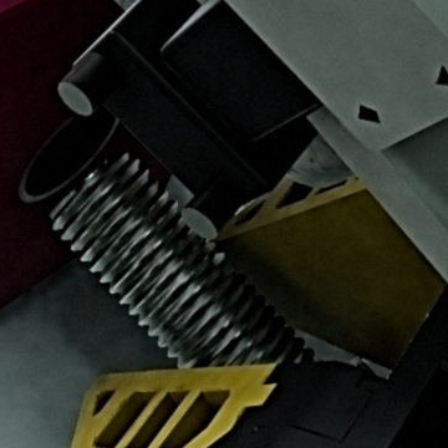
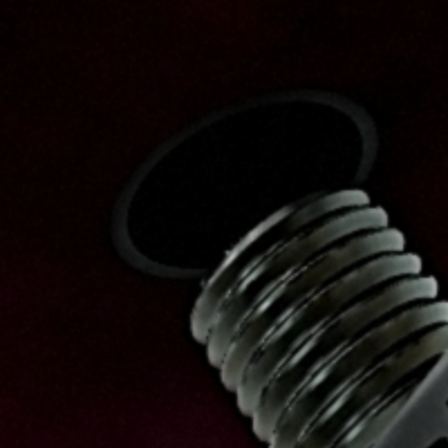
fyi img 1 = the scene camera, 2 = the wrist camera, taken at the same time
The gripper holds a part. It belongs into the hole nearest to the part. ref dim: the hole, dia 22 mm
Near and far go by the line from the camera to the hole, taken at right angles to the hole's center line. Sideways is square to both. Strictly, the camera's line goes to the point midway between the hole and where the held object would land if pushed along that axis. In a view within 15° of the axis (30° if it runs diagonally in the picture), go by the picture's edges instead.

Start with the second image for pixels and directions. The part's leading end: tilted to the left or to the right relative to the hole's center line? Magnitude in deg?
10 degrees left
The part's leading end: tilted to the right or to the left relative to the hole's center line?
Left
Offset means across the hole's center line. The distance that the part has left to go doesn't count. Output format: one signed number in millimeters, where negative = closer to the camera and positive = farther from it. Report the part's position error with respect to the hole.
2.6
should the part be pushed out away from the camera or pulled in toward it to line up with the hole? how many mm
pulled in toward the camera, 2.6 mm
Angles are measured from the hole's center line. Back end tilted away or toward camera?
away
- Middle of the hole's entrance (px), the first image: [72, 149]
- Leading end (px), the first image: [85, 181]
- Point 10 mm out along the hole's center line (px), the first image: [111, 187]
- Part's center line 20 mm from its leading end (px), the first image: [162, 265]
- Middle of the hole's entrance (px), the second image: [248, 187]
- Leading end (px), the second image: [274, 252]
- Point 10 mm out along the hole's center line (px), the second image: [288, 279]
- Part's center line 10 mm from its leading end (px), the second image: [338, 345]
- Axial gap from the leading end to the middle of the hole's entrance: 5.5 mm
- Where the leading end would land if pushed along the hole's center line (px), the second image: [253, 203]
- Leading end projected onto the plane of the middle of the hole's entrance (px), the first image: [64, 160]
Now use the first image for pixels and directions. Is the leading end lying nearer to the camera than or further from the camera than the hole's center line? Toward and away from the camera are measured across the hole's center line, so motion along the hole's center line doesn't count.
Further
